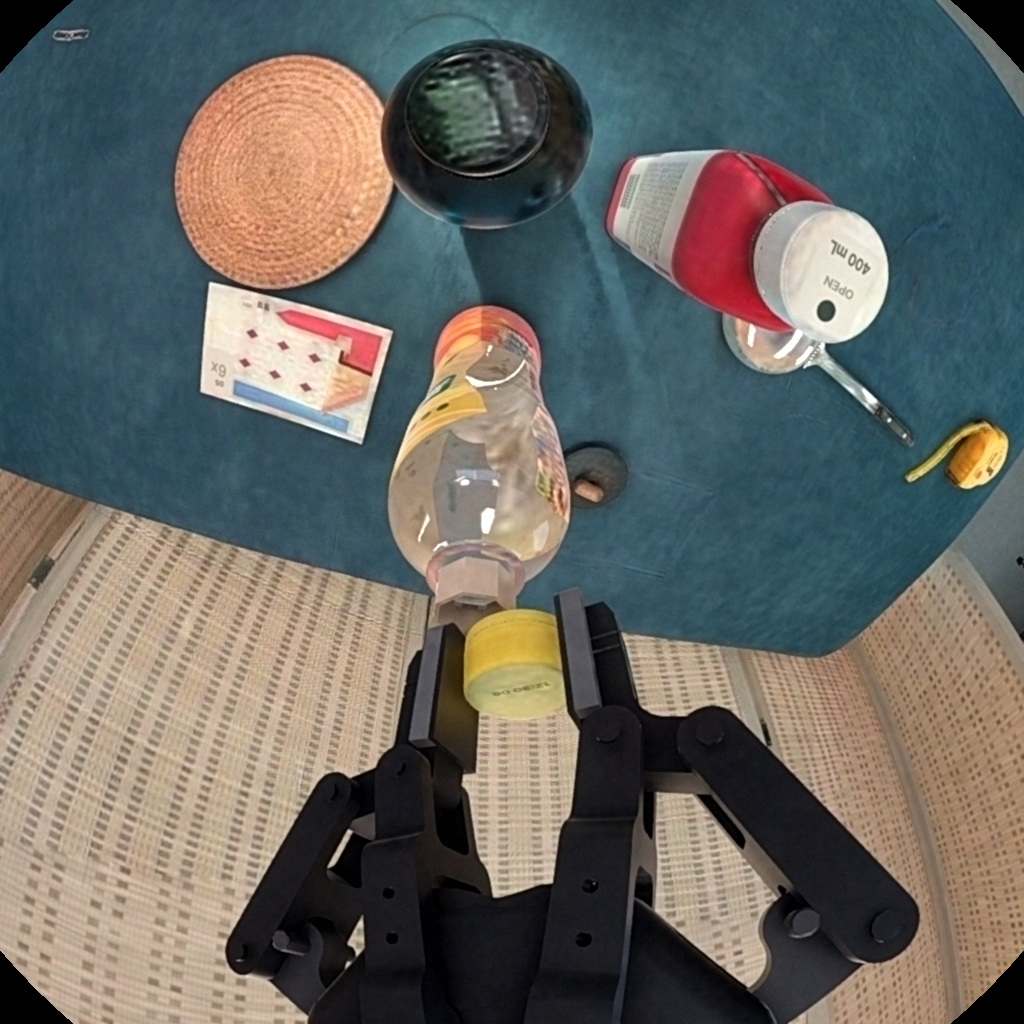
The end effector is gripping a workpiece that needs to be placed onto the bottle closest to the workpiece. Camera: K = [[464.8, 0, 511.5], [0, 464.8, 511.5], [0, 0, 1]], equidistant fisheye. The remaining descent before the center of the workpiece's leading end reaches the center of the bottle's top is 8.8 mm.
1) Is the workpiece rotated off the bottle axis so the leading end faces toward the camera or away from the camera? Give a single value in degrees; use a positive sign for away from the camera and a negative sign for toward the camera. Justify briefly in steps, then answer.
If it were straight, the workpiece would be seen about 57° from end-on
It's seen about 53° from end-on
Its tail end leans 57 - 53 = 4° toward the camera, so its leading end points away from the camera
So: 4
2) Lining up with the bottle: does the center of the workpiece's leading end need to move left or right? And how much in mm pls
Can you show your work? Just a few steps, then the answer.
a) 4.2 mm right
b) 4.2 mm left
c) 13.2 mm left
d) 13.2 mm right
Leading end at (519, 643), bottle at (473, 618)
Gap along the axis ≈ 8.8 mm
Pushed straight on, it lands at (518, 618)
Its miss has a component of 45.3 px right
Scale that way ≈ 3.43 px/mm
Offset = 45.3 / 3.43 = 13.2 mm
So: c
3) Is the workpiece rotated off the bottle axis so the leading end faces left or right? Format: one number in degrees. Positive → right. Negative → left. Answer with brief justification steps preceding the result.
Leading end at (519, 643)
10 mm back along its center line: (520, 673)
If it were straight, that would be at (520, 674)
The difference has a component of 0.3 px right
At about 3.75 px/mm, that's 0.3 / 3.75 = 0.1 mm
Its tail end leans asin(0.1 / 10) = 1° that way, so its leading end points left
So: -1
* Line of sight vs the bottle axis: 54°
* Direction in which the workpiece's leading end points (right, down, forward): [-0.03, -0.60, 0.80]
